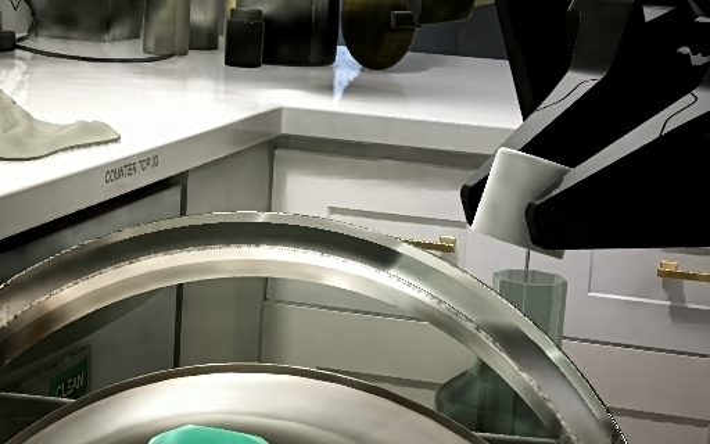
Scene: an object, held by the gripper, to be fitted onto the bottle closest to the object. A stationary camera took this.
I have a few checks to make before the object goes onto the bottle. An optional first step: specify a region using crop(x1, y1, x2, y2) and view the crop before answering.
crop(440, 170, 610, 340)
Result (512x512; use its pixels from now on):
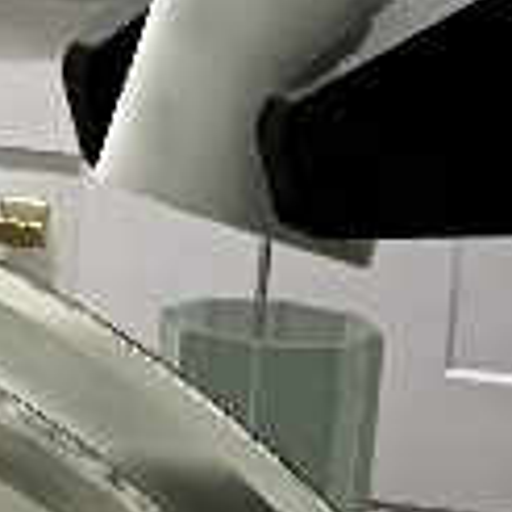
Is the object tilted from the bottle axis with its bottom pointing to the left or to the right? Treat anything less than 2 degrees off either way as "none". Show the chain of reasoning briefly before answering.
Bottom at (229, 224)
10 mm back along its center line: (269, 104)
If it were straight, that would be at (240, 100)
The difference has a component of 29.0 px to the right
At about 12.66 px/mm, that's 29.0 / 12.66 = 2.3 mm
Its tail end leans asin(2.3 / 10) = 13° that way, so its bottom points to the left
Answer: Left
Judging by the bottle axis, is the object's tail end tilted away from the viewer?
Yes
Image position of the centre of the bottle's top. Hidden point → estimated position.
(271, 321)
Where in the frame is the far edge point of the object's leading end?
(225, 220)
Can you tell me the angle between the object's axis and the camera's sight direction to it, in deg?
89 degrees
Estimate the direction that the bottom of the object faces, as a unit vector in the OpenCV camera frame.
[-0.31, 0.95, 0.03]
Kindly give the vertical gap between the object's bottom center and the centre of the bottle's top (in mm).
8.0 mm
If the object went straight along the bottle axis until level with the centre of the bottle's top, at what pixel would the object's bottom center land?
(221, 323)
